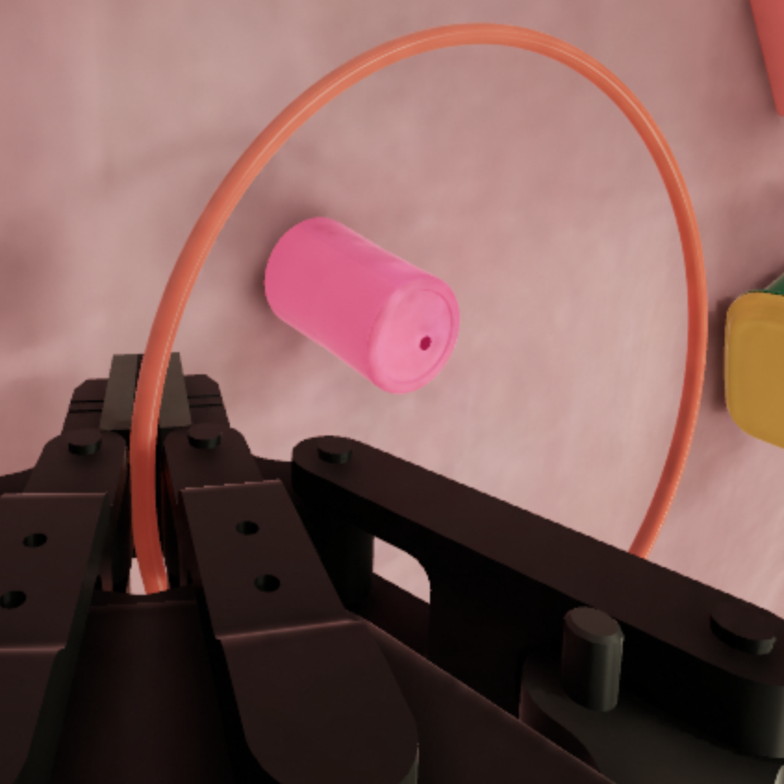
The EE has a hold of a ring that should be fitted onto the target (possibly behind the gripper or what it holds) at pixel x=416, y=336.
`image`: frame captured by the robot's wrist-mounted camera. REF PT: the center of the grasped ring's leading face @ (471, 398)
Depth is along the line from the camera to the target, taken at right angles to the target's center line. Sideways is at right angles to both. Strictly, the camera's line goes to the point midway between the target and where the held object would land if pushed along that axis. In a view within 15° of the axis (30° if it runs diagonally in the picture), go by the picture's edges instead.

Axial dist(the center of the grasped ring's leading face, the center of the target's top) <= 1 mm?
No
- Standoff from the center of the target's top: 19.5 mm
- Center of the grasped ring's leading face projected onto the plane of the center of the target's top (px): (403, 359)
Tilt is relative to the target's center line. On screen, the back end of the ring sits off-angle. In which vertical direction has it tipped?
Up
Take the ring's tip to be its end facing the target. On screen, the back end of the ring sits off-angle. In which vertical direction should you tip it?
Down
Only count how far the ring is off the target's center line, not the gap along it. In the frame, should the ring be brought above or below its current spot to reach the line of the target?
Above
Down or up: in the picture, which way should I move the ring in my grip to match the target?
up
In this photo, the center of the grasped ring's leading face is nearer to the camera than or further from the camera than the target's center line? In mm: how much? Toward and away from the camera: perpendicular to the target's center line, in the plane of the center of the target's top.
0.2 mm nearer
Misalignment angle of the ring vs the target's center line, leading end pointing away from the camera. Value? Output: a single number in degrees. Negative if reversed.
5
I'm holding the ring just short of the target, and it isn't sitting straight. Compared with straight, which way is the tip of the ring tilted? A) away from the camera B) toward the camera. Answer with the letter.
A
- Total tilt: 7 deg
